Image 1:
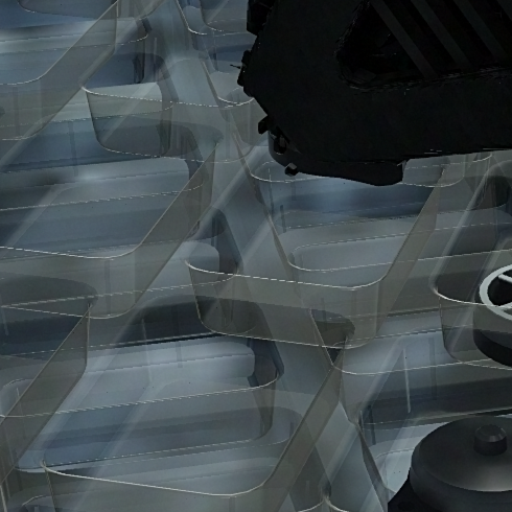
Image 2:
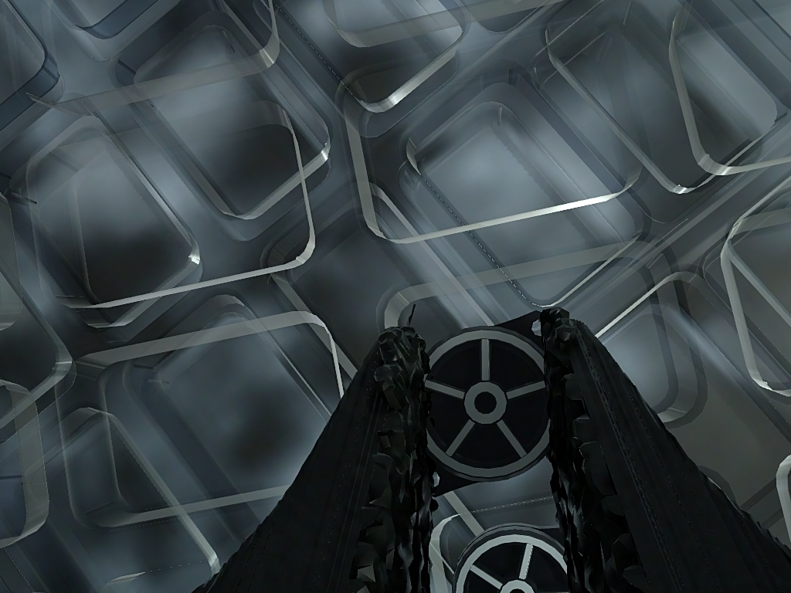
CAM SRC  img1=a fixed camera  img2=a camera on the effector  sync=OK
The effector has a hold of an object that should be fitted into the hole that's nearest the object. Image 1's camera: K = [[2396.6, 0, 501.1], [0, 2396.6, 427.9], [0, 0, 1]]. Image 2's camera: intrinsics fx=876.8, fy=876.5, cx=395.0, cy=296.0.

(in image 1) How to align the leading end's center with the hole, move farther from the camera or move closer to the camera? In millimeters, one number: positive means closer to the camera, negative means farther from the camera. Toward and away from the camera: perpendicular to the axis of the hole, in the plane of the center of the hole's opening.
-9.7
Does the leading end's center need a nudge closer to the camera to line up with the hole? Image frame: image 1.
No
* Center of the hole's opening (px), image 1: [319, 206]
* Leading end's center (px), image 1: [342, 145]
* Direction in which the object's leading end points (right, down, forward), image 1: [-0.01, 0.86, 0.51]
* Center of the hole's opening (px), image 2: [537, 351]
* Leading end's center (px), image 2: [486, 403]
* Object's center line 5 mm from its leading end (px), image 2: [485, 403]
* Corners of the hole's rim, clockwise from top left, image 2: [374, 291], [663, 229], [709, 415], [410, 473]
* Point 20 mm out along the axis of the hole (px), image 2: [544, 341]
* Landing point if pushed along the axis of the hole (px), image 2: [487, 403]
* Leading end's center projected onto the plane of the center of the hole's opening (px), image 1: [344, 238]
